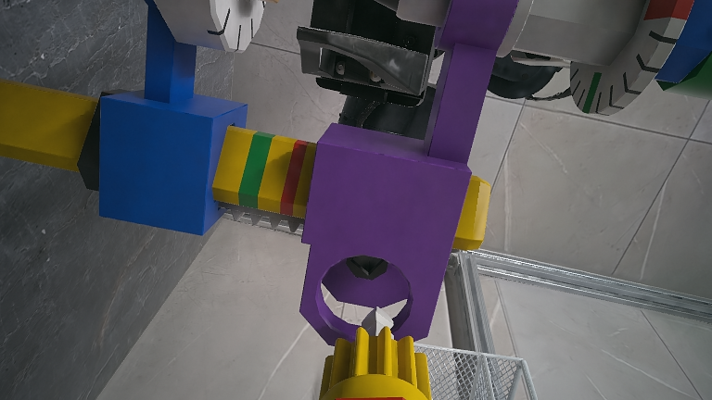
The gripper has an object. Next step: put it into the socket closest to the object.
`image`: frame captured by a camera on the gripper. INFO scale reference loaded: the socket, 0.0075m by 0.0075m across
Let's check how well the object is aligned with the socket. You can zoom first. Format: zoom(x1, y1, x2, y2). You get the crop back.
zoom(300, 200, 500, 400)
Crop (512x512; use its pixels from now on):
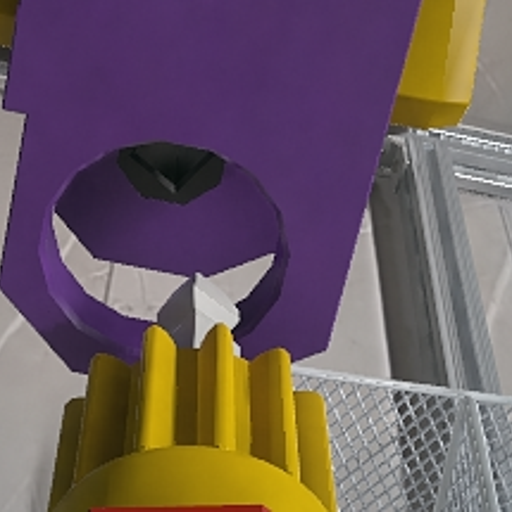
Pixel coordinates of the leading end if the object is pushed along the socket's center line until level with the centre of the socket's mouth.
(202, 180)
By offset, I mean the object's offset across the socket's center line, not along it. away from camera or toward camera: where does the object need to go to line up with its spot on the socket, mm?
toward camera, 3.8 mm
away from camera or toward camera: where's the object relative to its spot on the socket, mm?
away from camera, 3.8 mm
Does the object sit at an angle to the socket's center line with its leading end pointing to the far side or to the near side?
near side
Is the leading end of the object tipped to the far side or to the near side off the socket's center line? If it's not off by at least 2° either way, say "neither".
near side
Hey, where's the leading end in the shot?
(198, 292)
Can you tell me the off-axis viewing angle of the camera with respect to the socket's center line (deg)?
25°
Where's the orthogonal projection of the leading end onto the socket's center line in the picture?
(162, 261)
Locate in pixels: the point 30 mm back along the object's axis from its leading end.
(194, 482)
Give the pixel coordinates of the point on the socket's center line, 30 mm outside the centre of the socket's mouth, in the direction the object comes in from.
(162, 261)
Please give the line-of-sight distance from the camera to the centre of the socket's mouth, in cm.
17.4 cm
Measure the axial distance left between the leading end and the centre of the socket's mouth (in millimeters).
30.0 mm
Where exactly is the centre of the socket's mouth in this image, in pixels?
(172, 154)
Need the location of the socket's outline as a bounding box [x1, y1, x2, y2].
[134, 118, 211, 189]
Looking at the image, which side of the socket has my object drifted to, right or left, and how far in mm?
Right, 4.4 mm
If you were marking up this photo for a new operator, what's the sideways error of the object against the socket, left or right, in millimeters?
Right, 4.4 mm
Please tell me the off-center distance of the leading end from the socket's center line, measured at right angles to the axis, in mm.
5.8 mm
